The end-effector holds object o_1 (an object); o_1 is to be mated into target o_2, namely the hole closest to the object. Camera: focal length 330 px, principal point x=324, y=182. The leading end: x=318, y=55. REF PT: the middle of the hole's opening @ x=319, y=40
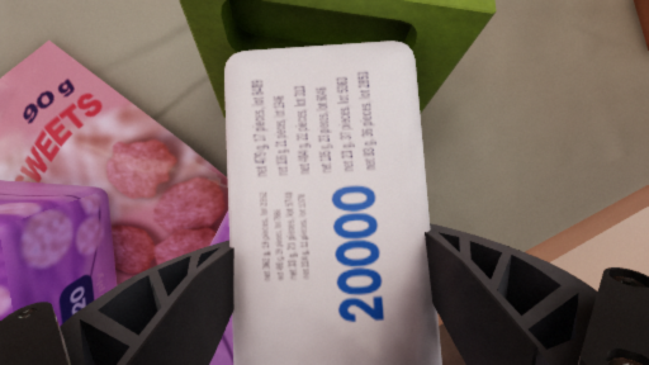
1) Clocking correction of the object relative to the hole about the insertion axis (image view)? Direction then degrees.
CW 7 deg
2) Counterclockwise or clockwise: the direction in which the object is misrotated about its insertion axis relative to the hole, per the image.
counterclockwise
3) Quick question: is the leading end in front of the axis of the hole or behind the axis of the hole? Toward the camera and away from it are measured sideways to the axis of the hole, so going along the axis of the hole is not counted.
behind
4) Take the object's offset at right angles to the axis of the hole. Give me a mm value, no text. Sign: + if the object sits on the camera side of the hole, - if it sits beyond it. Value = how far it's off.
-2
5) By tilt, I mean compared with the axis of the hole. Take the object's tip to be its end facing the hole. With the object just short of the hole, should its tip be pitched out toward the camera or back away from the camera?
Back away from the camera
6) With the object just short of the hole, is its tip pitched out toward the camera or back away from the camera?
Out toward the camera
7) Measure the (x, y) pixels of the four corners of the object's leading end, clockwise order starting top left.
x=230, y=48, x=406, y=36, x=394, y=62, x=245, y=72
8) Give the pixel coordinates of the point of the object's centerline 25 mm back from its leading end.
x=322, y=120
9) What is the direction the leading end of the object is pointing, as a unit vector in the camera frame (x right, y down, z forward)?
[-0.06, -0.99, 0.09]
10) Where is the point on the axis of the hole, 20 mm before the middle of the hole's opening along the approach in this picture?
x=314, y=86
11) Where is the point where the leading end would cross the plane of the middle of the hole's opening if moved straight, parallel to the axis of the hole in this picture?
x=320, y=44
